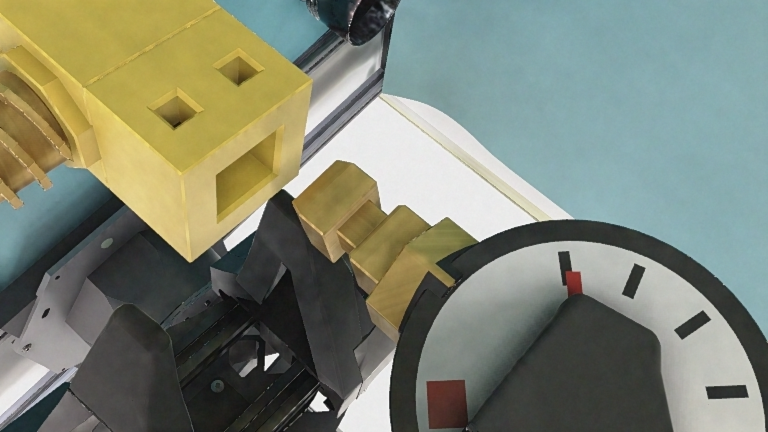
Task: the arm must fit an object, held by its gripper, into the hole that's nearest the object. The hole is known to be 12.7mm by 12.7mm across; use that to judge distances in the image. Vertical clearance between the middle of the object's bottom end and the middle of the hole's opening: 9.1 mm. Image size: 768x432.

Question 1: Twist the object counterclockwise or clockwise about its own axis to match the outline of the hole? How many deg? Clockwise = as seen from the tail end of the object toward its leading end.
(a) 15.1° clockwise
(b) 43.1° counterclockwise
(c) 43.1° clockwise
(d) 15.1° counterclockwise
a

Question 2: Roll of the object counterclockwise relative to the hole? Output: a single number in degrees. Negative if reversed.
15.1

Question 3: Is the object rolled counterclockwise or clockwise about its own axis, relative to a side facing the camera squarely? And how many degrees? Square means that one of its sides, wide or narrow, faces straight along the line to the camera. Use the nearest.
clockwise, 13.7°

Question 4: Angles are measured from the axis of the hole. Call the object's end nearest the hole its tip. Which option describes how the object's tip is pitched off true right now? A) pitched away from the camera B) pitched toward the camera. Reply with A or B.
A

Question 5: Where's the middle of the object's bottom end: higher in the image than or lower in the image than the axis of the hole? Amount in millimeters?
higher, 5 mm

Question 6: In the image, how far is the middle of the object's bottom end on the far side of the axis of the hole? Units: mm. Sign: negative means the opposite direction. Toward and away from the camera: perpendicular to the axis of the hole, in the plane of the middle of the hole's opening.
5

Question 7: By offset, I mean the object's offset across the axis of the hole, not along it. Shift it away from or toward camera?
Toward

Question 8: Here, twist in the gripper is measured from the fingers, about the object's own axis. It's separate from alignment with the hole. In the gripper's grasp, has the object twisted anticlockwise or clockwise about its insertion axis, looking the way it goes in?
Anticlockwise

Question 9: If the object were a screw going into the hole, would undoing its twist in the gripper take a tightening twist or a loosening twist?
It would take a tightening twist of 8.3 degrees.

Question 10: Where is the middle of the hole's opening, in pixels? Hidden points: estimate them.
(249, 175)

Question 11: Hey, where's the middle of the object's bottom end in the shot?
(319, 193)

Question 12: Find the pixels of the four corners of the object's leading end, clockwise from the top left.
(288, 201), (338, 154), (346, 186), (301, 230)

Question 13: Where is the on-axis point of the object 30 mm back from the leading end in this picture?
(459, 312)

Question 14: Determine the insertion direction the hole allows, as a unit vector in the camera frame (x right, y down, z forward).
[-0.75, -0.62, 0.21]

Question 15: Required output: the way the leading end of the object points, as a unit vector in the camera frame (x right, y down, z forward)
[-0.73, -0.60, 0.33]

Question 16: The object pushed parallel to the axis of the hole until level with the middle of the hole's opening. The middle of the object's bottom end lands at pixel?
(278, 159)

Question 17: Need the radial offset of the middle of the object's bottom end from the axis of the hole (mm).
7 mm

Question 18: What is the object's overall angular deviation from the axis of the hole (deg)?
7.5°
